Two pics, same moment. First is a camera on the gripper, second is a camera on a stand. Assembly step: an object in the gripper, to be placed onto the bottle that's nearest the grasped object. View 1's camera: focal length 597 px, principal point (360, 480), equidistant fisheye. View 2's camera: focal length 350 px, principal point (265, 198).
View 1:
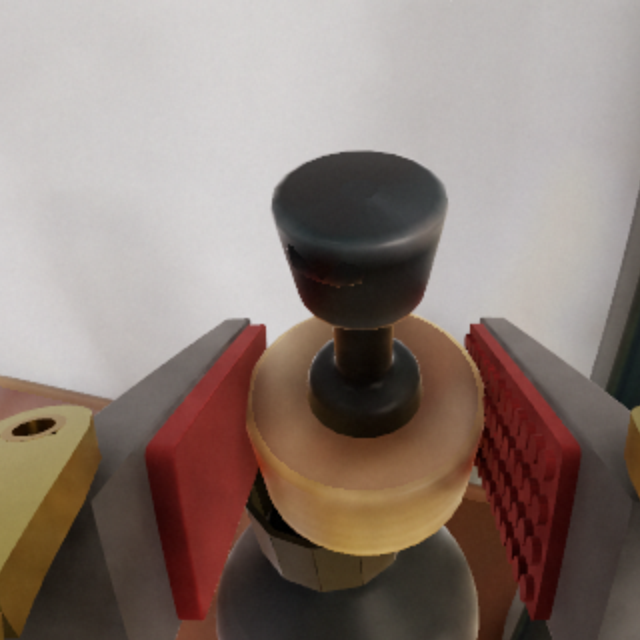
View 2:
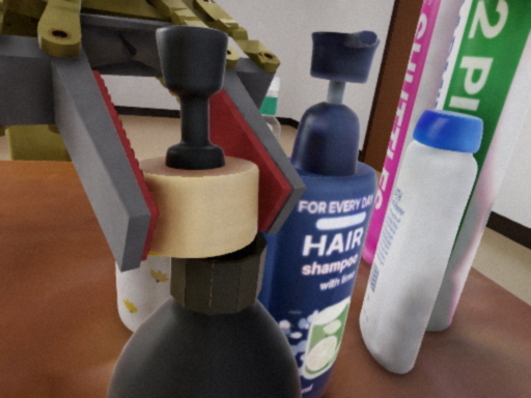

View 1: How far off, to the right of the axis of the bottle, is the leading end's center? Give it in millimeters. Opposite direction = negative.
8.1
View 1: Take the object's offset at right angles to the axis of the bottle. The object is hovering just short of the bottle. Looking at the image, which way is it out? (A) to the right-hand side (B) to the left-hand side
A
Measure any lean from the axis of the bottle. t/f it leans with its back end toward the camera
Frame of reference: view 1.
true
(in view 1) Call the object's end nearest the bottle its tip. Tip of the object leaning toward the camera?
No
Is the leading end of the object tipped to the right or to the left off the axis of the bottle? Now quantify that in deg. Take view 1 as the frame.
0°
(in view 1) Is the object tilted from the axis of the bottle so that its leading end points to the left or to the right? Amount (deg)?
0°
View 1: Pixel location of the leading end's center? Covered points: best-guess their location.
(366, 462)
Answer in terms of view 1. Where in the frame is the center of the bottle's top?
(323, 474)
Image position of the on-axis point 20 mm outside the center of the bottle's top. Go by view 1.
(312, 402)
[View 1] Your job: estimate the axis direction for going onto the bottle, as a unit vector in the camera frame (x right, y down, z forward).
[0.04, 0.57, 0.82]
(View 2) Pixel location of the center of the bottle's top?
(219, 238)
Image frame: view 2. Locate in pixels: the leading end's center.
(197, 233)
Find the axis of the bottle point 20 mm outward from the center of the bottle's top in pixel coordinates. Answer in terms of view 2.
(224, 180)
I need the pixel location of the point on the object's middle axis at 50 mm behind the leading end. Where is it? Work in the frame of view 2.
(193, 63)
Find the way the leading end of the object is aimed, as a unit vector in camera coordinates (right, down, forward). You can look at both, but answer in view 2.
[-0.03, 0.96, 0.28]
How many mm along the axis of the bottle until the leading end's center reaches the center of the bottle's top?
3.4 mm
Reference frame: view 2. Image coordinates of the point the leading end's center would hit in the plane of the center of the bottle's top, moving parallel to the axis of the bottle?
(197, 243)
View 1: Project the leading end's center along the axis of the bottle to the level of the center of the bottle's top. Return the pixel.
(367, 472)
